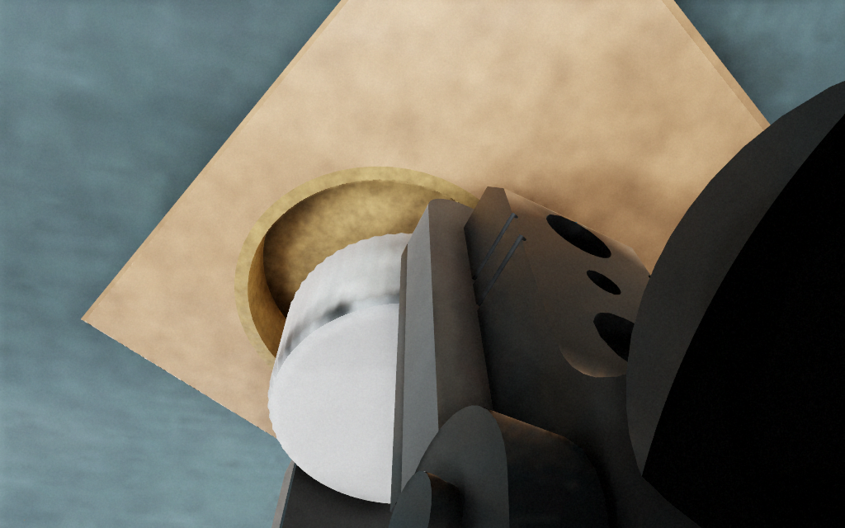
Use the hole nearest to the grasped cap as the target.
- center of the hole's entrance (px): (382, 304)
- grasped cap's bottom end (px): (406, 332)
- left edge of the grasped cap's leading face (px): (287, 327)
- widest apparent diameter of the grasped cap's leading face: 234 px
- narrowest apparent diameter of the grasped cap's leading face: 188 px
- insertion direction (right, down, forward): [-0.01, -0.50, 0.87]
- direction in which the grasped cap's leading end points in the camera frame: [-0.04, -0.51, 0.86]
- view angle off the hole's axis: 34 degrees
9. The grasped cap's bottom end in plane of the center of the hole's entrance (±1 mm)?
no
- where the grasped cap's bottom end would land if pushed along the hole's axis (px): (406, 314)
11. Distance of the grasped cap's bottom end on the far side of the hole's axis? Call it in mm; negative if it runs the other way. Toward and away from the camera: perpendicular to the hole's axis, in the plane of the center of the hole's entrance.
1.4
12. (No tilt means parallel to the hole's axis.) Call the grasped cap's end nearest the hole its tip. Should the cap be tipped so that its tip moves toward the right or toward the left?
Its tip should move toward the right.
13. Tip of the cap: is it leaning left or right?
Left.
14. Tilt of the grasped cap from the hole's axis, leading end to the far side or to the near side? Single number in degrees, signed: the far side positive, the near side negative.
0
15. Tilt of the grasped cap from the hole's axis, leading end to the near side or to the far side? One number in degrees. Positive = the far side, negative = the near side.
0
